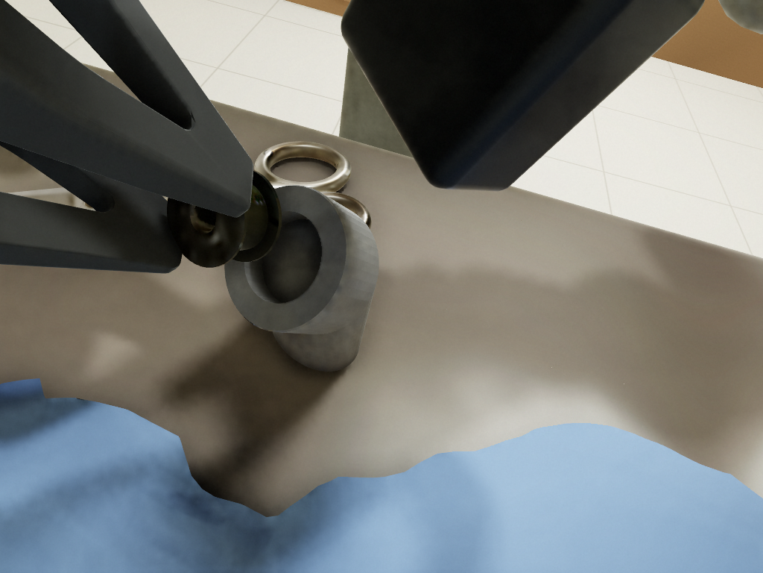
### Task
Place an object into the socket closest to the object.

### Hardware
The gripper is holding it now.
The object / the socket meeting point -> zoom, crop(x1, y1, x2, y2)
crop(140, 110, 420, 390)
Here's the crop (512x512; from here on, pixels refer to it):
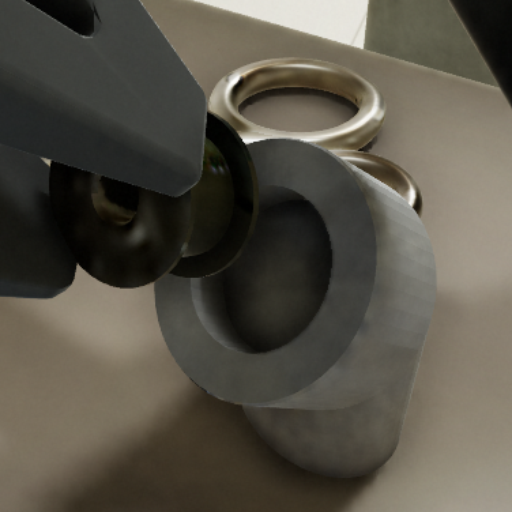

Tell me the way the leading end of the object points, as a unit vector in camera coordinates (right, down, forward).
[0.41, -0.16, 0.90]

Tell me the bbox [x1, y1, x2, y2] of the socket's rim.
[190, 185, 331, 353]

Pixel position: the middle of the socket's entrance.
(258, 268)

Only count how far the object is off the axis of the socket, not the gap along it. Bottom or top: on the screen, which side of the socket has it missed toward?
top

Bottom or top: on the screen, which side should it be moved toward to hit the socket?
bottom

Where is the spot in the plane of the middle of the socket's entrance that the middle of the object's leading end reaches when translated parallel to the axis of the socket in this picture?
(246, 215)

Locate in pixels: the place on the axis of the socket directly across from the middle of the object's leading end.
(201, 250)

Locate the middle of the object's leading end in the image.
(189, 192)

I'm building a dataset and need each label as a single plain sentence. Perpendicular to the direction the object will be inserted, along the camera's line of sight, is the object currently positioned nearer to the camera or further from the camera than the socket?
It is positioned further from the camera.

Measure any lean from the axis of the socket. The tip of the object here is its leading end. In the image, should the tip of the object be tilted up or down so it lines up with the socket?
down
